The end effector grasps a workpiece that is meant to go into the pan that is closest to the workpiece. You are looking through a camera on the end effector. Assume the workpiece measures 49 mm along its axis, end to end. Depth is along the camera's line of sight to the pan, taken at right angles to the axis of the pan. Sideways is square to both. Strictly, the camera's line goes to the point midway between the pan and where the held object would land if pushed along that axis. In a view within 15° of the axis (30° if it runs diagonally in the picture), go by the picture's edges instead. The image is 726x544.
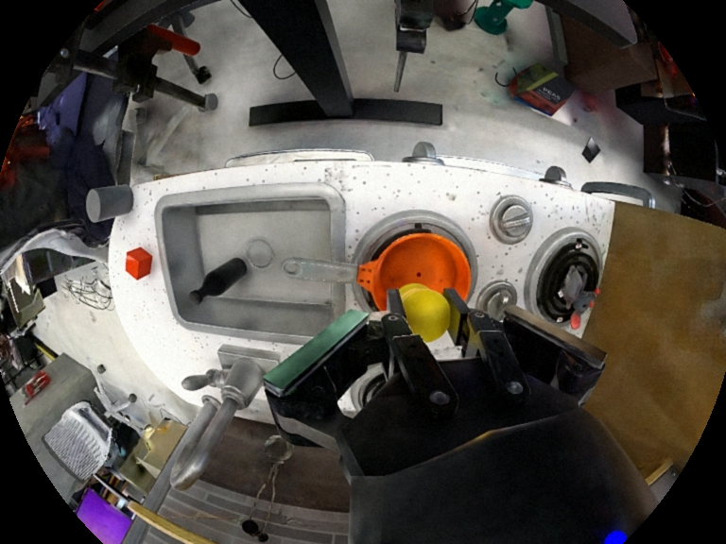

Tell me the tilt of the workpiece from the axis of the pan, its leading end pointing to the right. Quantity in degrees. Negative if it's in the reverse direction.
-8
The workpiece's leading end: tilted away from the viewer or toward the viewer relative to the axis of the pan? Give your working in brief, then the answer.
Leading end at (414, 306)
30 mm back along its center line: (421, 313)
If it were straight, that would be at (420, 326)
The difference has a component of 10.6 px toward the viewer
At about 1.33 px/mm, that's 10.6 / 1.33 = 8.0 mm
Its back end leans asin(8.0 / 30) = 15° that way, so its leading end points away from the viewer
So: Away
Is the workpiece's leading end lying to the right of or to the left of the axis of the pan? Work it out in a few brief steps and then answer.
Leading end at (414, 306), pan at (422, 284)
Gap along the axis ≈ 33.8 mm
Pushed straight in, it lands at (408, 288)
Its miss has a component of 14.6 px to the left
Scale that way ≈ 1.15 px/mm
Offset = 14.6 / 1.15 = 12.7 mm
So: Left
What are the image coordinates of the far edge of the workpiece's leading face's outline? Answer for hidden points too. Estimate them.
(422, 326)
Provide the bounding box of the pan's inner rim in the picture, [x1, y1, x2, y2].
[374, 236, 467, 325]
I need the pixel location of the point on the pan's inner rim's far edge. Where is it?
(436, 322)
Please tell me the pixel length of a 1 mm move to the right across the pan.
1.2
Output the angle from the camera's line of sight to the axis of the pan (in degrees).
24 degrees
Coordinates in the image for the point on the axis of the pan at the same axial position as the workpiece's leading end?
(430, 300)
